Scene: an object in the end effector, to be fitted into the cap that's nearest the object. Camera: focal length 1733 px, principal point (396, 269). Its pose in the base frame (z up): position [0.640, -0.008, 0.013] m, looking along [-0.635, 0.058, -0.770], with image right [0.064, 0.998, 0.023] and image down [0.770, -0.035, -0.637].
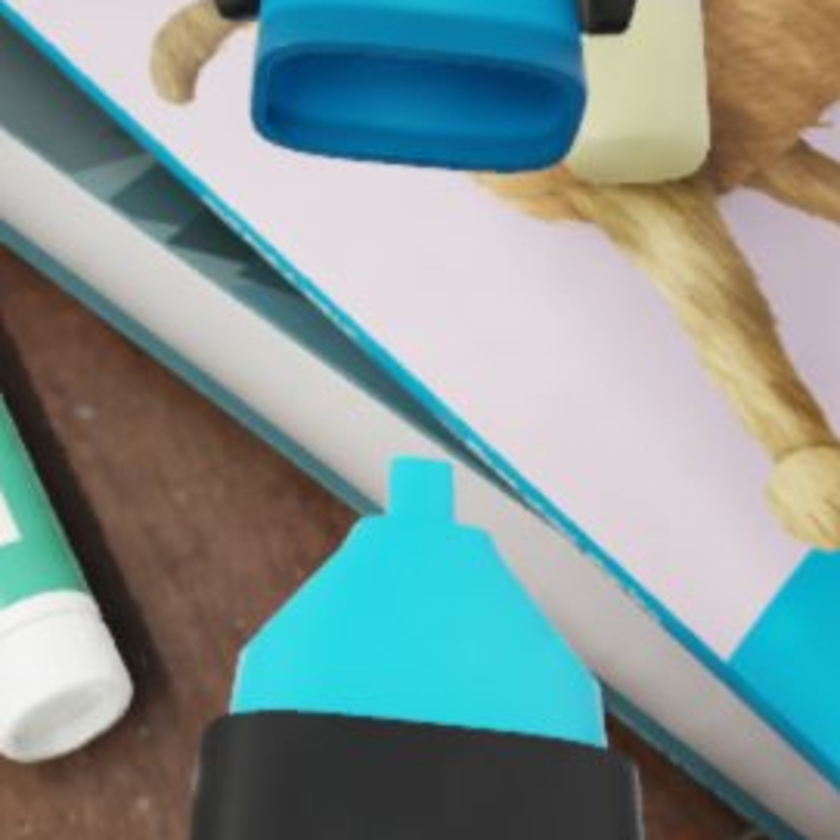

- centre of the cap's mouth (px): (417, 109)
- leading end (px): (421, 459)
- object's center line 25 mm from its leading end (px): (414, 773)
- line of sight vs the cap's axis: 46 degrees
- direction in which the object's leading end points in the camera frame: [0.03, -0.70, 0.71]
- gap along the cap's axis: 29 mm
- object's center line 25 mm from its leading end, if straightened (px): (421, 794)
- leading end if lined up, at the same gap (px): (417, 414)
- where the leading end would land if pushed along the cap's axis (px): (420, 158)
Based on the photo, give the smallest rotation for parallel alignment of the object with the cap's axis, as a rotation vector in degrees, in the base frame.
[0, 7, 1]
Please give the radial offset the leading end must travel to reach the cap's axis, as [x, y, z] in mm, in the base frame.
[0.1, -0.5, 5.7]
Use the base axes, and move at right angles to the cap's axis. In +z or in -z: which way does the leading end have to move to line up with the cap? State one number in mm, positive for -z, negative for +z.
-6
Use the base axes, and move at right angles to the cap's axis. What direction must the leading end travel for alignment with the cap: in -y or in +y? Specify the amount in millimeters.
0 mm
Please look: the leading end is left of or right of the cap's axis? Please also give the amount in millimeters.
0 mm
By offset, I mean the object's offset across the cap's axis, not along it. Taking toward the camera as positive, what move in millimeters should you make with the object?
6 mm
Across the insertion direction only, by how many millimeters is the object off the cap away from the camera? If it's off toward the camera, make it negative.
+6 mm
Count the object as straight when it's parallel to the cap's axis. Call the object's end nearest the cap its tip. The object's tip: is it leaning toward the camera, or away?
away
